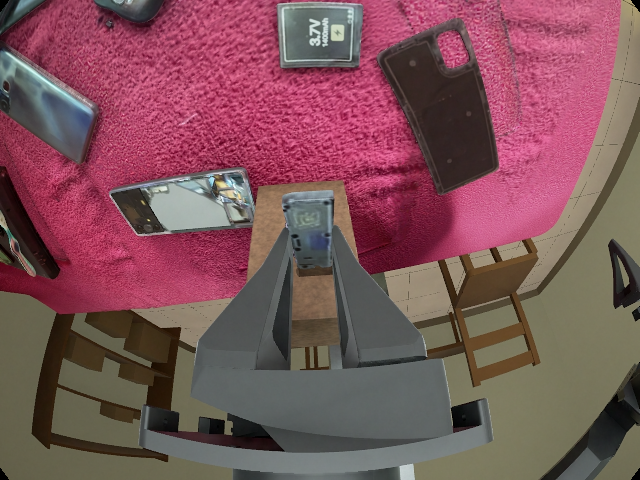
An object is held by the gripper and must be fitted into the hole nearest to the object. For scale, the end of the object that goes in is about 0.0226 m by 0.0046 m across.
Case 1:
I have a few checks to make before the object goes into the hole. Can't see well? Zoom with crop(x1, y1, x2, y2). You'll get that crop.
crop(230, 130, 400, 300)
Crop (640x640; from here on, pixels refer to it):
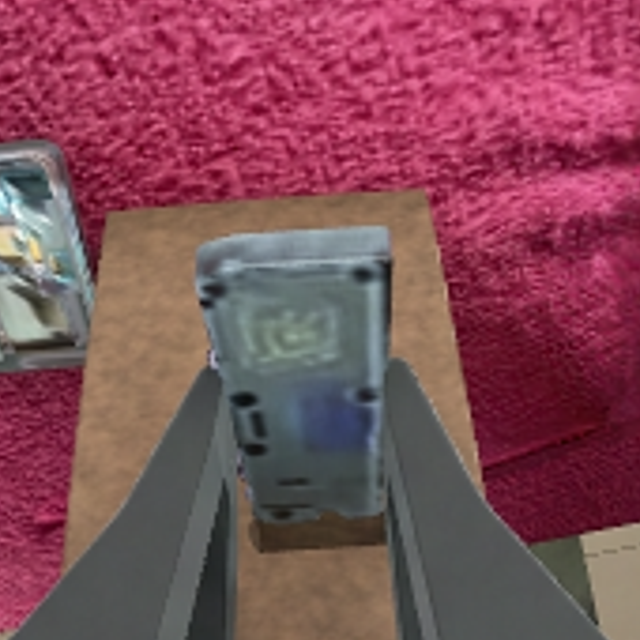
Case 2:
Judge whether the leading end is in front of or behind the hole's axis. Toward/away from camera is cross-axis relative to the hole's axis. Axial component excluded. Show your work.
Leading end at (318, 510), hole at (322, 527)
Gap along the axis ≈ 15.9 mm
Pushed straight in, it lands at (322, 560)
Its miss has a component of 32.3 px toward the viewer
Scale that way ≈ 4.77 px/mm
Offset = 32.3 / 4.77 = 6.8 mm
=> In front
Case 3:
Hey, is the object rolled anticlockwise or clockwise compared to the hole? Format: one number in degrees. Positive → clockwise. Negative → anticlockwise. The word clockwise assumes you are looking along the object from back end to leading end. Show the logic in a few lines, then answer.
Across its leading end, its midline runs from (262, 513) to (374, 508)
Matched to the hole, that would run from (262, 515) to (374, 506)
So it's rolled about 2° clockwise
=> 2
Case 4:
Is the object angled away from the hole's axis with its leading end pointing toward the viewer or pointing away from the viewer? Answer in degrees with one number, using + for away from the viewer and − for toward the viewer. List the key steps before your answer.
If it were straight, the object would be seen about 34° from end-on
It's seen about 26° from end-on
Its back end leans 34 - 26 = 8° toward the viewer, so its leading end points away from the viewer
=> 8
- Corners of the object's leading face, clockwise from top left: (262, 500), (373, 495), (374, 520), (262, 526)
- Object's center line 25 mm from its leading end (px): (308, 435)
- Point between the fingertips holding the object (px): (306, 392)
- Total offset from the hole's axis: 6.8 mm
